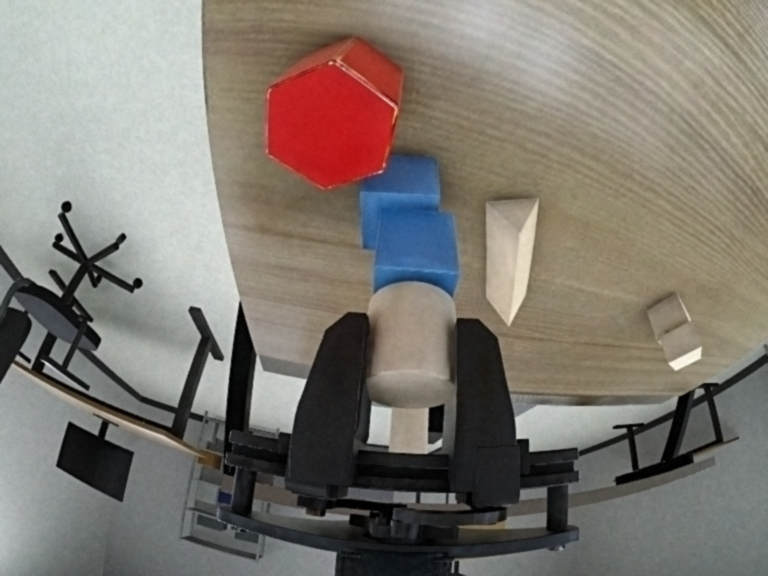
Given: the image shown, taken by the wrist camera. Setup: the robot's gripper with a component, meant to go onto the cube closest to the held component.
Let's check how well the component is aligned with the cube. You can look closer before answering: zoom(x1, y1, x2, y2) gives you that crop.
zoom(320, 210, 560, 450)
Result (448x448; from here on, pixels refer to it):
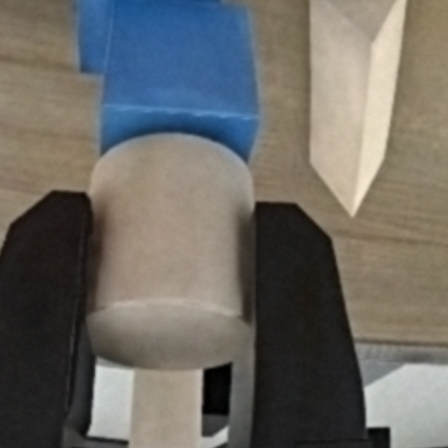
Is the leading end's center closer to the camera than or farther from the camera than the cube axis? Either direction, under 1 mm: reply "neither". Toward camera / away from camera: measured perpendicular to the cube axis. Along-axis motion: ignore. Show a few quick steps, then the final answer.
Leading end at (171, 183), cube at (173, 163)
Gap along the axis ≈ 3.1 mm
Pushed straight on, it lands at (172, 169)
Its miss has a component of 6.4 px farther from the camera
Scale that way ≈ 3.23 px/mm
Offset = 6.4 / 3.23 = 2.0 mm
Answer: farther
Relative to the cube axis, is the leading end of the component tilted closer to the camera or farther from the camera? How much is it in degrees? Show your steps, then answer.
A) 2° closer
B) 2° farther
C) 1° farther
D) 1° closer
If it were straight, the component would be seen about 55° from end-on
It's seen about 53° from end-on
Its tail end leans 55 - 53 = 2° closer to the camera, so its leading end points farther from the camera
Answer: B
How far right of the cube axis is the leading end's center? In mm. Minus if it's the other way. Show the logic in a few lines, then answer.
Leading end at (171, 183), cube at (173, 163)
Gap along the axis ≈ 3.1 mm
Pushed straight on, it lands at (172, 169)
Its miss has a component of 1.2 px left
Scale that way ≈ 5.47 px/mm
Offset = 1.2 / 5.47 = 0.2 mm
Answer: -0.2
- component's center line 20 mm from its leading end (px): (167, 281)
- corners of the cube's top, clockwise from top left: (98, 105), (263, 117), (234, 210), (98, 200)
